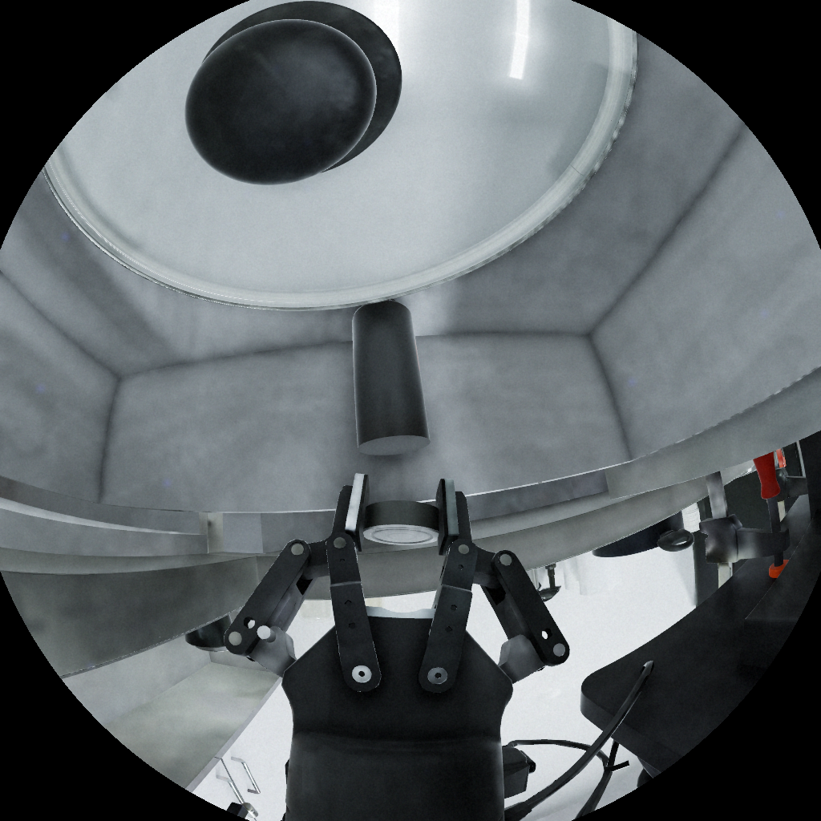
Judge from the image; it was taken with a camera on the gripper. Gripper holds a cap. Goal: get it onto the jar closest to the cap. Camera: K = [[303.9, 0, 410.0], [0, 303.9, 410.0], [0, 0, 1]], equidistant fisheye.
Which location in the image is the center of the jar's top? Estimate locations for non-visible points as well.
(394, 446)
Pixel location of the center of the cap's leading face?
(402, 513)
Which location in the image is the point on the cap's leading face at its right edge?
(441, 513)
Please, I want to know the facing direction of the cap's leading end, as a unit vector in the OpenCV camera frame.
[0.02, -0.80, 0.61]
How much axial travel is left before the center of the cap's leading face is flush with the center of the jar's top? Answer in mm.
37 mm
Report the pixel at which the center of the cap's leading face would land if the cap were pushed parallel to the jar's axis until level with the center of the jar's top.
(394, 446)
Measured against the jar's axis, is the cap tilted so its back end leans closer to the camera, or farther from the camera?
closer
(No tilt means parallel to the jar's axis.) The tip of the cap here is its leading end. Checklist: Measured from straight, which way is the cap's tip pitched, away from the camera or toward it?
The tip is pitched 16° away from the camera.
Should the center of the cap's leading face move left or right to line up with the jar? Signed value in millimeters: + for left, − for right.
0
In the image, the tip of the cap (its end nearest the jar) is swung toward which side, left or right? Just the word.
right
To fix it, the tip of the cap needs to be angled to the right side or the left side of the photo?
It needs to be angled to the left side.
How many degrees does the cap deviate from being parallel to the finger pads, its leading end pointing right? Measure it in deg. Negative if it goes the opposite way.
-1
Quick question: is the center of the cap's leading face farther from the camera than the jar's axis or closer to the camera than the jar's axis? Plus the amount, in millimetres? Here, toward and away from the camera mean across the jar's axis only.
Can't tell exactly from this view: probably between 2 mm closer and 7 mm farther. A closer look or another angle would help.
